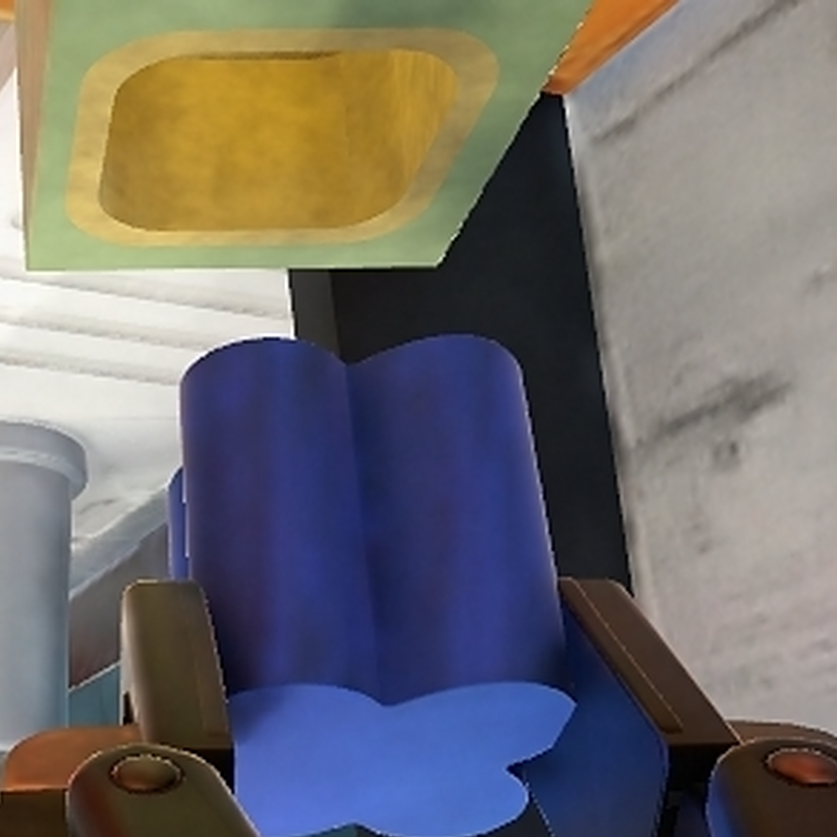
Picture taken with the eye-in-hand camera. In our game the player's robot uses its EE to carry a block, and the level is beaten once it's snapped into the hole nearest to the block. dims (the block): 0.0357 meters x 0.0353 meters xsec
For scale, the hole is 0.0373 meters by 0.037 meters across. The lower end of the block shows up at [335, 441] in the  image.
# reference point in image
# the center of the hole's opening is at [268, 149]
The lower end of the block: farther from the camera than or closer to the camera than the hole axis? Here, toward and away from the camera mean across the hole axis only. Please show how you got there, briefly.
Leading end at [335, 441], hole at [268, 149]
Gap along the axis ≈ 35.0 mm
Pushed straight in, it lands at [310, 152]
Its miss has a component of 8.7 px farther from the camera
Scale that way ≈ 4.62 px/mm
Offset = 8.7 / 4.62 = 1.9 mm
So: farther
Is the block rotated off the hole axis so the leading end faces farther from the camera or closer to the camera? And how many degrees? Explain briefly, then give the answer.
If it were straight, the block would be seen about 69° from end-on
It's seen about 54° from end-on
Its back end leans 69 - 54 = 15° closer to the camera, so its leading end points farther from the camera
So: 15 degrees farther
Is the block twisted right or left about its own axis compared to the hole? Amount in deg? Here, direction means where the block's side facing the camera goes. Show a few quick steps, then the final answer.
Across its leading end, its midline runs from [172, 442] to [498, 440]
Matched to the hole, that would run from [173, 437] to [496, 445]
So it's rolled about 3° left
So: 3 degrees left
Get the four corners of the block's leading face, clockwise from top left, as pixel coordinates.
[183, 334], [540, 332], [462, 531], [162, 533]
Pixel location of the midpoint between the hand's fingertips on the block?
[360, 661]
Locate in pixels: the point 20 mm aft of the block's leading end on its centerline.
[351, 599]
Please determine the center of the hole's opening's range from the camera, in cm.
20.4 cm
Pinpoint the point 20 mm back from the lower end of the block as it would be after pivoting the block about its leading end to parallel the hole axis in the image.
[350, 619]
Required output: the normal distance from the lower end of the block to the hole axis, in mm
5.0
